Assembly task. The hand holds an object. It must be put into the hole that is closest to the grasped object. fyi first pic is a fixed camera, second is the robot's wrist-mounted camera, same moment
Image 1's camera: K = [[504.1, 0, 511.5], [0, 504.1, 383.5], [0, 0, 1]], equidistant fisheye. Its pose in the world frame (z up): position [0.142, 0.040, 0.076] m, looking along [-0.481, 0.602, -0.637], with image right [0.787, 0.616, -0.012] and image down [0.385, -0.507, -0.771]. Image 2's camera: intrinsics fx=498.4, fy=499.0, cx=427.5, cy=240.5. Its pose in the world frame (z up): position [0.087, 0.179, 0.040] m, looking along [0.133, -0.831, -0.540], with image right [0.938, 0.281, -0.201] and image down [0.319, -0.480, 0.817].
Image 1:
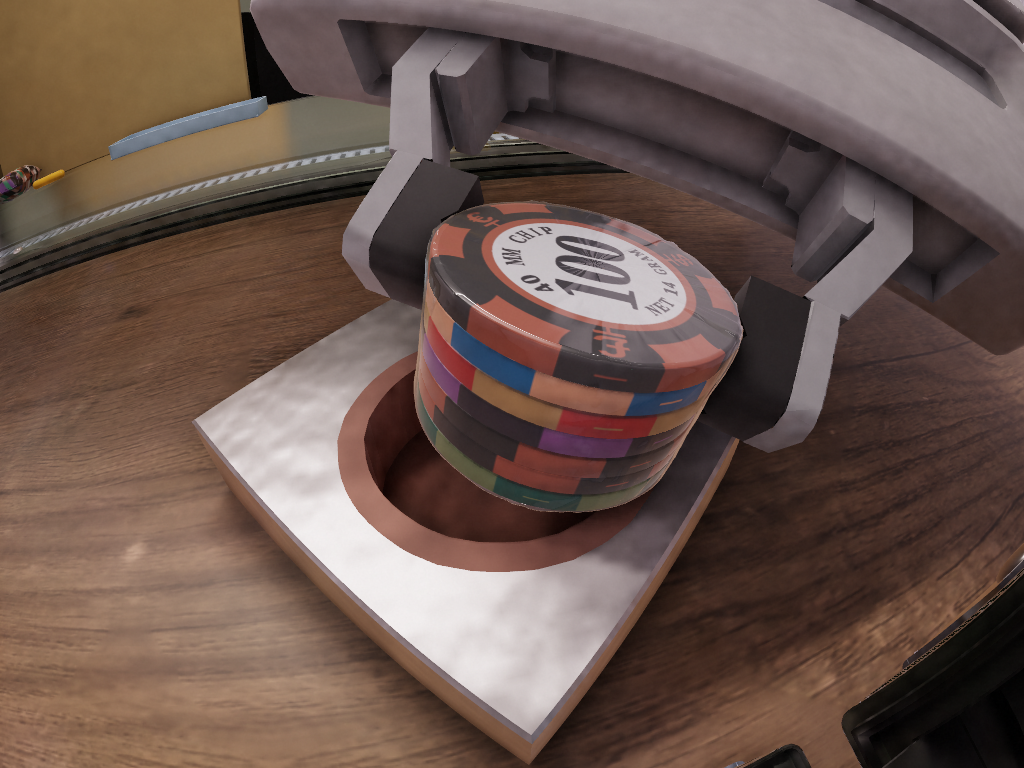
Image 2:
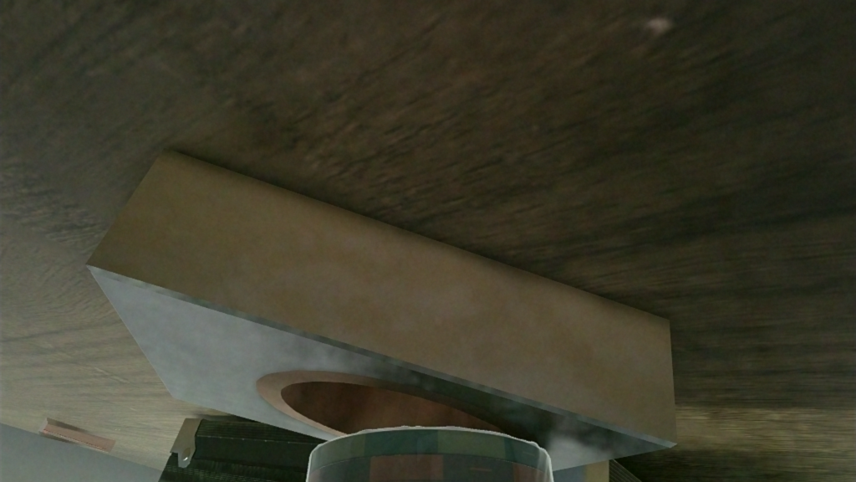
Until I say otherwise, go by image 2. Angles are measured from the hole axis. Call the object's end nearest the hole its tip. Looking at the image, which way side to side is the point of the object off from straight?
Left
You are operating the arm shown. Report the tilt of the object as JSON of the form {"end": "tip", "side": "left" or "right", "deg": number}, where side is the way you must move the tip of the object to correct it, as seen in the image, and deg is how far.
{"end": "tip", "side": "right", "deg": 10.7}
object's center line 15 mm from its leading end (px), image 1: [573, 326]
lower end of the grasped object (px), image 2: [430, 457]
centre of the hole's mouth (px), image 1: [499, 426]
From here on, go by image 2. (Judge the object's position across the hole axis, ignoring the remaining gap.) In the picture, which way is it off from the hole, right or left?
right
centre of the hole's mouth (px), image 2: [396, 425]
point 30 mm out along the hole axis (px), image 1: [493, 252]
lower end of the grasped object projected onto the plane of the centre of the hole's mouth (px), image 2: [435, 430]
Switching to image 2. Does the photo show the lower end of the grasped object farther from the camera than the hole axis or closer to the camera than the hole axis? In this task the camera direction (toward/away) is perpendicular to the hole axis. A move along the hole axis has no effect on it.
closer
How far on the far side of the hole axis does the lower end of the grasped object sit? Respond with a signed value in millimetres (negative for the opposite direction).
-3.0
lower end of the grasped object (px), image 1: [548, 405]
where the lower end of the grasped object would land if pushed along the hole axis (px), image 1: [547, 426]
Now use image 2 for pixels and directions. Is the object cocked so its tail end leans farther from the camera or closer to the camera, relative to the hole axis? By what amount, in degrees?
3.8° closer
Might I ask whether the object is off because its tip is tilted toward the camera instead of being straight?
No
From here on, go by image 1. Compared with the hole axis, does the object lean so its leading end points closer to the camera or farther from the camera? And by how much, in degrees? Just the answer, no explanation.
1.0° farther
